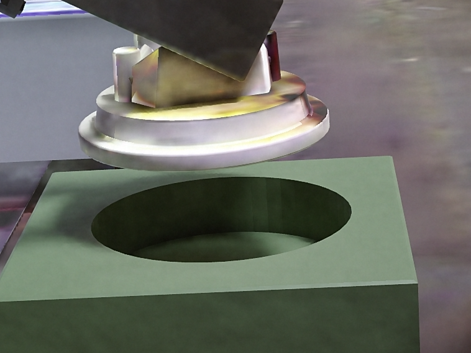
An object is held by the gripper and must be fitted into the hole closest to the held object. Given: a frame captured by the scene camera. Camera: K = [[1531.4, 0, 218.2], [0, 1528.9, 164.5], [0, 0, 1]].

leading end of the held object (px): (204, 134)
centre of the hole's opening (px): (221, 216)
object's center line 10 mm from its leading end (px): (201, 98)
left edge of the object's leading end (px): (79, 144)
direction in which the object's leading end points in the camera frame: [0.07, 0.95, 0.29]
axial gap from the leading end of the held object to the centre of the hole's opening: 22.5 mm
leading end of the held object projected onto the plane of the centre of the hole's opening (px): (210, 213)
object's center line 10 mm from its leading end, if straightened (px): (201, 98)

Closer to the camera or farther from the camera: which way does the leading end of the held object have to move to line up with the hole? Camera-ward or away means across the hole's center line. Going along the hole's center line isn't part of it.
closer

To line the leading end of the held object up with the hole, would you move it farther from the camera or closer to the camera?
closer
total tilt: 0 deg
